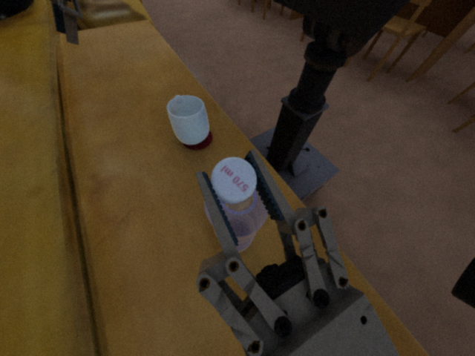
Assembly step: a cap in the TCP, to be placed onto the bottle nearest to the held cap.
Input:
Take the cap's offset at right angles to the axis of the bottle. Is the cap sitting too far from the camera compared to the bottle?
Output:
Yes
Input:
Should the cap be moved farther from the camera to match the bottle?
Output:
No
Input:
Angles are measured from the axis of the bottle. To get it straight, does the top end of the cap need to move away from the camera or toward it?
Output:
Away
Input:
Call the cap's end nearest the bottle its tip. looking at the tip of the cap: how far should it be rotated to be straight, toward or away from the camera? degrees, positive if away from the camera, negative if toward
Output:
-18°
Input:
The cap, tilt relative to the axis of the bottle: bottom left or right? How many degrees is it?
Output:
Left, 8°
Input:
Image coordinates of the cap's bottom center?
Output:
(231, 183)
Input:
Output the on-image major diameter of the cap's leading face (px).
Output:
41 px
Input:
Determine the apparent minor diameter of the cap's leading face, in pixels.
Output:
40 px
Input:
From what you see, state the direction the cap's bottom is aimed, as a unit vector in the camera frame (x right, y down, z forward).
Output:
[-0.16, 0.20, 0.97]
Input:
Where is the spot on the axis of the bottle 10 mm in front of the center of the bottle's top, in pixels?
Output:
(237, 184)
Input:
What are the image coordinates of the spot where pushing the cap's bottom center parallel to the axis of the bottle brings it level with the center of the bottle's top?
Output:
(231, 187)
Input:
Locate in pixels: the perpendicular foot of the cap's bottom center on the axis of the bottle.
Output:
(237, 186)
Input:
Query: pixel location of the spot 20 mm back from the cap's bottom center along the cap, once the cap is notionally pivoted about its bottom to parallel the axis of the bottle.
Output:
(230, 170)
